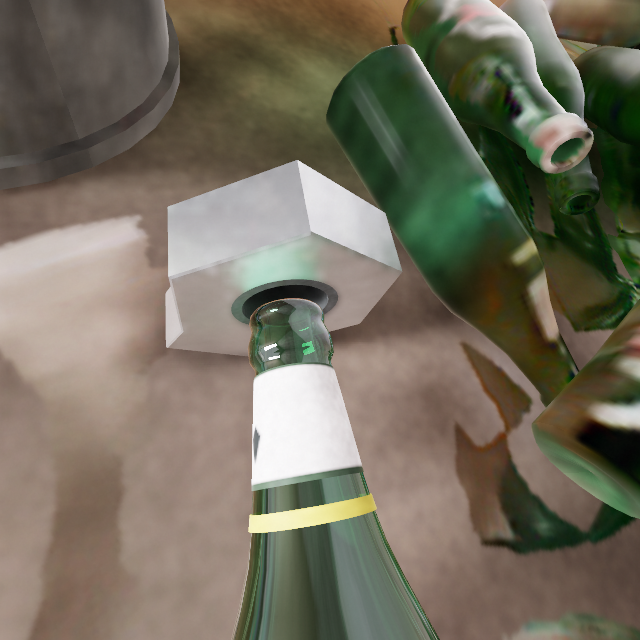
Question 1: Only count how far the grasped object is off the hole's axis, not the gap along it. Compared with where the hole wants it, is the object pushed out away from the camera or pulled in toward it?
Pushed out
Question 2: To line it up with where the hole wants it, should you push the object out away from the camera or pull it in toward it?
Pull in
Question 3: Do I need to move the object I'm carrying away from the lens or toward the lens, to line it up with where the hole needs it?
I need to move it toward the lens.
